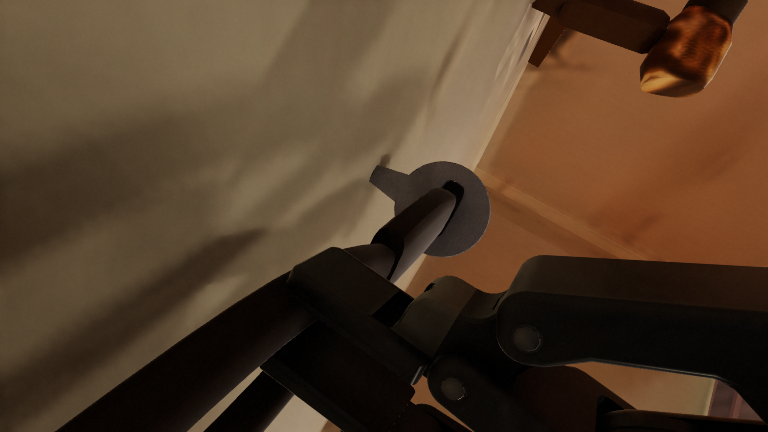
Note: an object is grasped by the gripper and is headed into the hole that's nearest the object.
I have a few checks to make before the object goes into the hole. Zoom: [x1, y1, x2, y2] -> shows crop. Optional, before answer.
[360, 140, 510, 290]
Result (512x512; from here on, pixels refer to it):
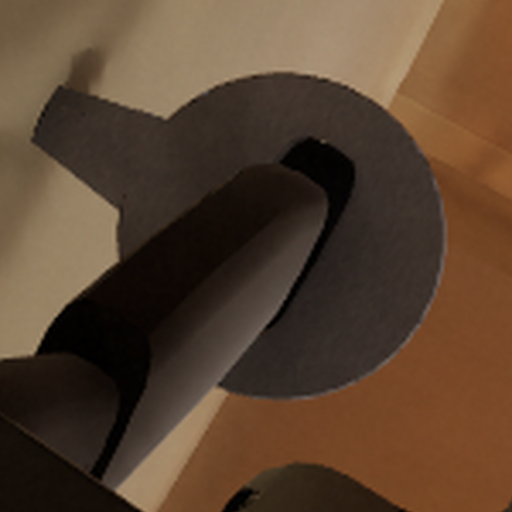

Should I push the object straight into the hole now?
No. Swing the object's tail end 13 degrees right and 15 degrees up in the image, pivoting on its leading end. Shift the object 1.4 mm right and 1.2 mm up in the image. Then slide it straight in.
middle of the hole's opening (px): (278, 237)
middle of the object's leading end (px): (265, 245)
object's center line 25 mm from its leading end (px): (213, 295)
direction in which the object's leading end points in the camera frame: [0.40, -0.30, 0.87]

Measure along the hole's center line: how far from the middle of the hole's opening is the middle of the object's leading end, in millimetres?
Hard to tell from nearly end-on: roughly 0 to 23 mm. A look from the side would help.
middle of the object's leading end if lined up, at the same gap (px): (274, 238)
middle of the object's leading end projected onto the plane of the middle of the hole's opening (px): (269, 244)
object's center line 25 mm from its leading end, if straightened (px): (250, 250)
